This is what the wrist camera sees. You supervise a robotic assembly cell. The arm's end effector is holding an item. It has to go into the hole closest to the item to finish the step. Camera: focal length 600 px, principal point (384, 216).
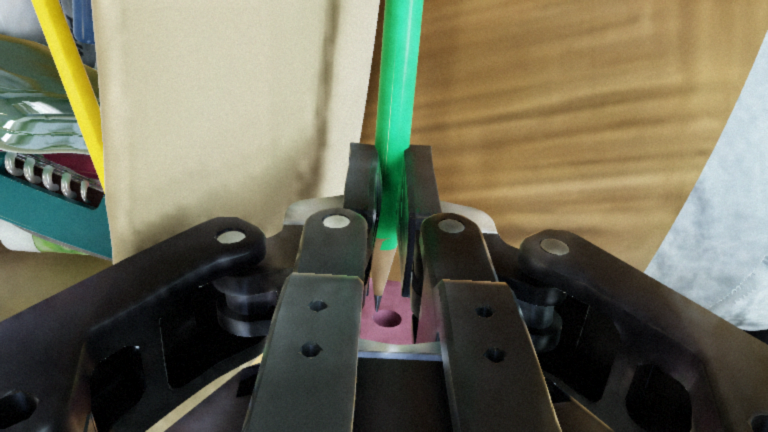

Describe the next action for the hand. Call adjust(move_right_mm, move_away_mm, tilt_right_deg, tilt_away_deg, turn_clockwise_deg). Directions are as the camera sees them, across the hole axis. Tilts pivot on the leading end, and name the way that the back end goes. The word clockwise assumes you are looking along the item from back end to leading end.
adjust(3.1, 0.0, 0, -4, 0)
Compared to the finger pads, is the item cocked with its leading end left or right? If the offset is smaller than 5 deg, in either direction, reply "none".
none
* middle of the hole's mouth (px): (387, 318)
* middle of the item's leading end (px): (376, 311)
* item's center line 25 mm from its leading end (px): (383, 232)
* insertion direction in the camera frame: [-0.07, 0.89, 0.45]
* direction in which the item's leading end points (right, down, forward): [-0.08, 0.92, 0.40]
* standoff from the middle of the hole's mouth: 0.20 cm
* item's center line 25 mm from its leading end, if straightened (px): (382, 234)
